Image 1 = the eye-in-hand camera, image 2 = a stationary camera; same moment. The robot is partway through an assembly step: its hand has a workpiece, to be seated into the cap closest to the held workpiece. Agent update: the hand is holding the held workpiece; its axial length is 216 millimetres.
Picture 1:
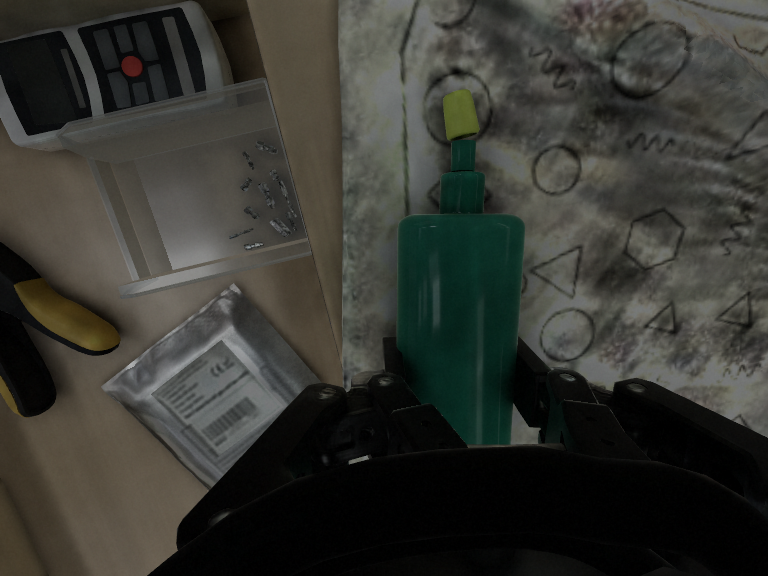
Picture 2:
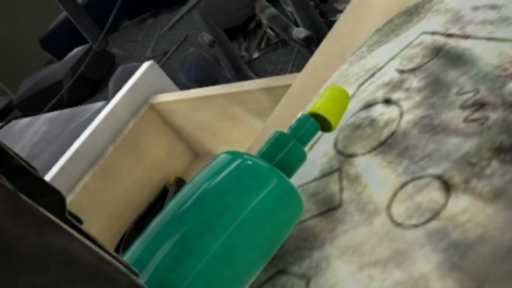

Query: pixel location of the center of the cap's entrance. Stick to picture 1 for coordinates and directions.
(463, 136)

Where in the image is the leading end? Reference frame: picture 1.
(463, 142)

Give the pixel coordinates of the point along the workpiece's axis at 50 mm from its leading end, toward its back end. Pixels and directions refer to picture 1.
(458, 279)

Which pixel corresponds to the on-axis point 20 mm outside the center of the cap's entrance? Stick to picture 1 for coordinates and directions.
(472, 191)

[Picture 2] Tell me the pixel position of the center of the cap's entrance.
(320, 122)

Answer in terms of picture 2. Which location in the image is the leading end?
(311, 122)

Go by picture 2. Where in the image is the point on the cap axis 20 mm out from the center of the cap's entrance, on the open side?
(292, 165)

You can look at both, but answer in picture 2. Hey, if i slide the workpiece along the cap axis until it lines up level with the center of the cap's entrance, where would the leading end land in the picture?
(313, 117)

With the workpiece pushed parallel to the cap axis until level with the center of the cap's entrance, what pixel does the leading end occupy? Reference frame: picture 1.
(462, 135)

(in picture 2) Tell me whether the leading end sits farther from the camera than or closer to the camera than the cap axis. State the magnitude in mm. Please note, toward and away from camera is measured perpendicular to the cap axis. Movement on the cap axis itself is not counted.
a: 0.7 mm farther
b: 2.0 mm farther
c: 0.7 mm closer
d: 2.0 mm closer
c

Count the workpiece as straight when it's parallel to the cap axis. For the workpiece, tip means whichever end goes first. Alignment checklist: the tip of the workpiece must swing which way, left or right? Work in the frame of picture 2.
left

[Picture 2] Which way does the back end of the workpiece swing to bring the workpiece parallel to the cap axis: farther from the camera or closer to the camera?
Closer
